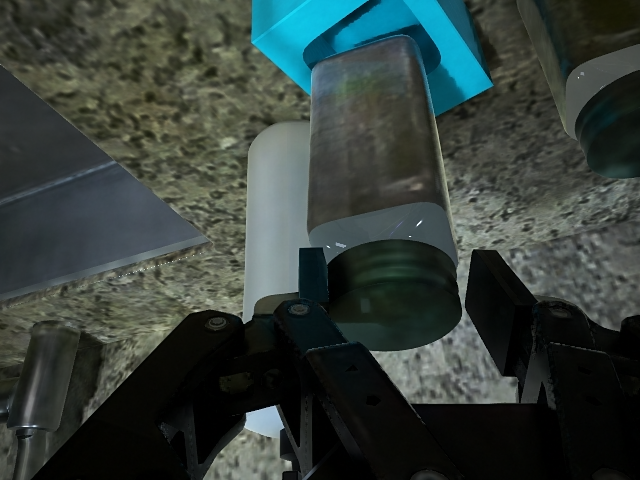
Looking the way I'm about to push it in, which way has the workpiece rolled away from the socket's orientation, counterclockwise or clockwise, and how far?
Clockwise, 19.0°.
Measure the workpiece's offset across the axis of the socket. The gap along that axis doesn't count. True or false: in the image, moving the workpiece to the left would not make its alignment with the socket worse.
False
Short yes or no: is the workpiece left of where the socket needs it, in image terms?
Yes
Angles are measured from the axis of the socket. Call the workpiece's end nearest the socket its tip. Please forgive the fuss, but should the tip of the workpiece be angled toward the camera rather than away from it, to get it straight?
Yes
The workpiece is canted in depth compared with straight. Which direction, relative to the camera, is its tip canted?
Away from the camera
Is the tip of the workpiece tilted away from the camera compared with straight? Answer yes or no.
yes
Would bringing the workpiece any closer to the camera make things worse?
No
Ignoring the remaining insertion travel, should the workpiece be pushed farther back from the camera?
No.
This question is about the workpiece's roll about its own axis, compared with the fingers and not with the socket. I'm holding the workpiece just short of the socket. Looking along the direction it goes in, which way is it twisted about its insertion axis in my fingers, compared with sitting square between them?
Counterclockwise
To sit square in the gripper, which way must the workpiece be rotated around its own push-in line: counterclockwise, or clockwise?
It must be rotated clockwise, by 21.7 degrees.
